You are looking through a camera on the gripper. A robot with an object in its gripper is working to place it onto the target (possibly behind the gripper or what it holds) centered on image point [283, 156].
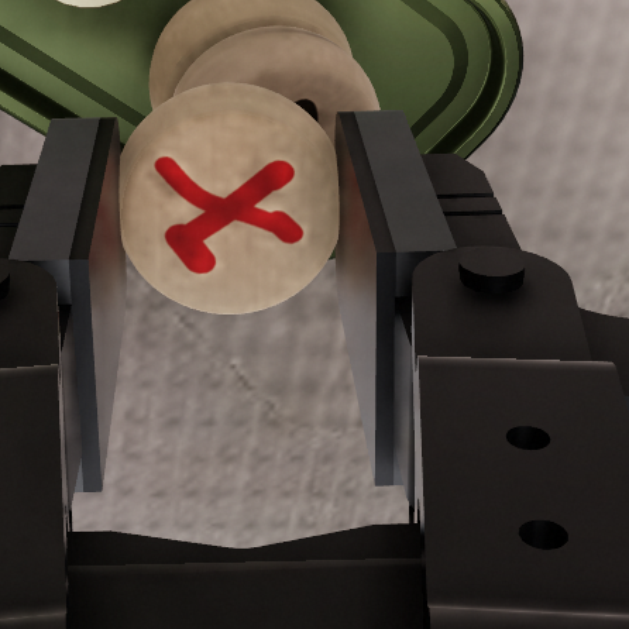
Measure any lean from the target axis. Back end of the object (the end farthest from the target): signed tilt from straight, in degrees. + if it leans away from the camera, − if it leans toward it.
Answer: -17°
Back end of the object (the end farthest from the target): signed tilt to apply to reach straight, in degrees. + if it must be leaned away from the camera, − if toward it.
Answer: 17°
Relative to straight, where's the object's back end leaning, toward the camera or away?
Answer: It's leaning toward the camera.
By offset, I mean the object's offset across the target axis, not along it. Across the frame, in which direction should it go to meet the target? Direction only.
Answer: right
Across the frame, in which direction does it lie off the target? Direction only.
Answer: left
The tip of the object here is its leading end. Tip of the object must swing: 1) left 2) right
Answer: 1
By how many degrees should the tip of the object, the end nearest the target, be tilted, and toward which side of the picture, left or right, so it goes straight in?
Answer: 5° to the left
